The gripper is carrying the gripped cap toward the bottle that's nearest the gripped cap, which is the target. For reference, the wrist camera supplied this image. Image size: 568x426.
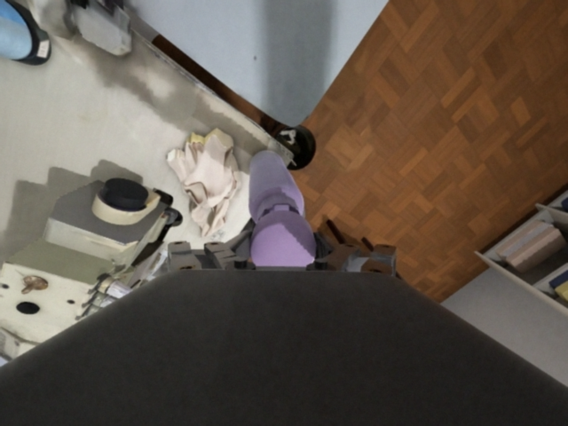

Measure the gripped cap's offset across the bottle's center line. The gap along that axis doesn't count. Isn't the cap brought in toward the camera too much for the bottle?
Yes
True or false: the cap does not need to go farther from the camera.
False
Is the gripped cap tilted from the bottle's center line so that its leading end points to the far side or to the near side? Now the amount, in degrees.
Far side, 8 deg
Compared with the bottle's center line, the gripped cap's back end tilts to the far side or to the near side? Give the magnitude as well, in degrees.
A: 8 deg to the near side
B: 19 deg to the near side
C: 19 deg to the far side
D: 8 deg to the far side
A
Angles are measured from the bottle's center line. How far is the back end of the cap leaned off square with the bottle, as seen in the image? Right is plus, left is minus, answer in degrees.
-6°
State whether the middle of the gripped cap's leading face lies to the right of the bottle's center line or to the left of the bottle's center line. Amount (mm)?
Left, 1 mm
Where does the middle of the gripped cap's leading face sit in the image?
(282, 237)
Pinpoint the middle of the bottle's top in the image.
(281, 224)
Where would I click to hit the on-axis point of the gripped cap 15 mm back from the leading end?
(282, 245)
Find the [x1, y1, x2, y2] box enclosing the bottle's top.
[258, 203, 303, 242]
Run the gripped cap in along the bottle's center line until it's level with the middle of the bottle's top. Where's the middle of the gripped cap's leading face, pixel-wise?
(279, 222)
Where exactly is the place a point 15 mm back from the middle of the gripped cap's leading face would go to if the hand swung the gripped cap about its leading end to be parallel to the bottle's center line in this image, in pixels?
(285, 247)
